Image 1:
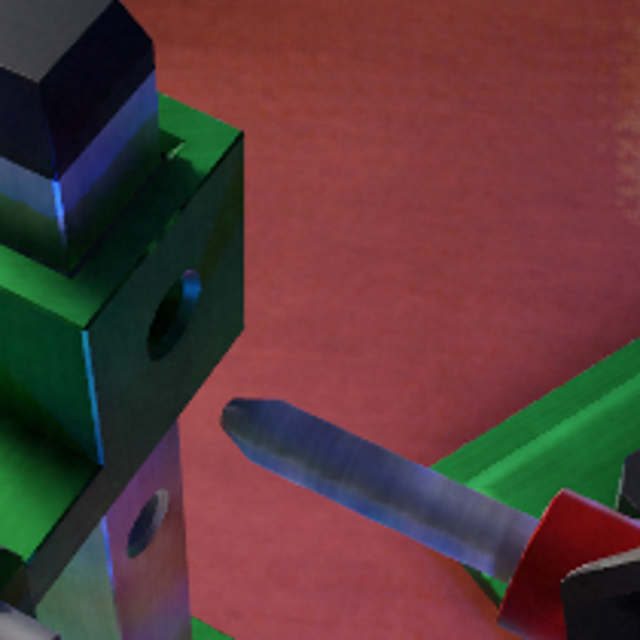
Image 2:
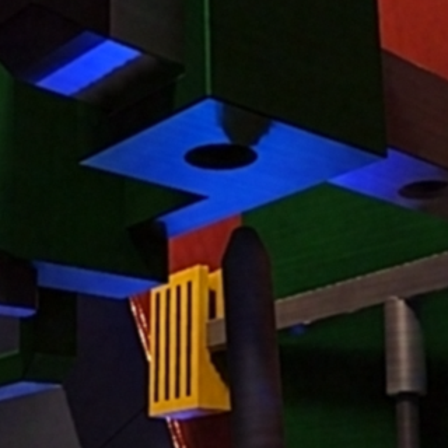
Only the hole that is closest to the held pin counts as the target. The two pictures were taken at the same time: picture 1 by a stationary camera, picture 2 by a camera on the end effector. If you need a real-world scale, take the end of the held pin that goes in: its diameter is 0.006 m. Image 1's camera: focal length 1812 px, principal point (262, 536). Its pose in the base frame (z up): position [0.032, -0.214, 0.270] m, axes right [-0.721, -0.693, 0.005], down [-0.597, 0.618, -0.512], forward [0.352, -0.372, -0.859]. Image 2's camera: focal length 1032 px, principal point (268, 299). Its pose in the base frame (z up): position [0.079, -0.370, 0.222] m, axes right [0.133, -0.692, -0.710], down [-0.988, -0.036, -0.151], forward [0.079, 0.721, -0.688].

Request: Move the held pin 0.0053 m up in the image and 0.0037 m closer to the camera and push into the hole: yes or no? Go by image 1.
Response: Yes. It's already straight, so go ahead.
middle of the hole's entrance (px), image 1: (171, 315)
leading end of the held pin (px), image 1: (225, 411)
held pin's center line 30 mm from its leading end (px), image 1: (539, 560)
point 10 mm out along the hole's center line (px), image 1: (271, 365)
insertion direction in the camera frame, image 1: [-0.86, -0.45, 0.24]
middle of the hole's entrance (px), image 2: (220, 155)
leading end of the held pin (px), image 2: (243, 228)
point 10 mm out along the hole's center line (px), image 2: (223, 238)
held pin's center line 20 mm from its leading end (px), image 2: (255, 393)
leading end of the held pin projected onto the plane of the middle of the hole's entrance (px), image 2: (241, 172)
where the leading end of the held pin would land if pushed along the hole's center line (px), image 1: (156, 376)
